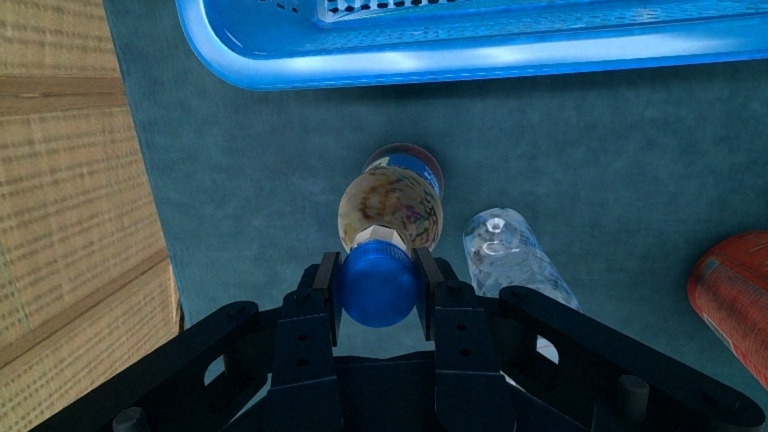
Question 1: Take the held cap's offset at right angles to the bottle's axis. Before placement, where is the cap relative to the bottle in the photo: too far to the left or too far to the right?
It's too far to the right.
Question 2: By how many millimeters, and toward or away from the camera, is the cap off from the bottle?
1.1 mm away from the camera.
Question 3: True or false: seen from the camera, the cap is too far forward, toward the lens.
False
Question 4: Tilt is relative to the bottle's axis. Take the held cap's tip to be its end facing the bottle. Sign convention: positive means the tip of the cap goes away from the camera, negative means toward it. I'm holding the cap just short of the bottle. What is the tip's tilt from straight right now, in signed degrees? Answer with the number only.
8
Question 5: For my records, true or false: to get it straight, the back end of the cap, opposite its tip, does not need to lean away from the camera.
False
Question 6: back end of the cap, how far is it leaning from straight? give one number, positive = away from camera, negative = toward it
-8°
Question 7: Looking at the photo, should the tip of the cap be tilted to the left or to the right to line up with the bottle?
To the right.
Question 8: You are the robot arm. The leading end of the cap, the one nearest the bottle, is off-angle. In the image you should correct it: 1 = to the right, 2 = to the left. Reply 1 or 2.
1
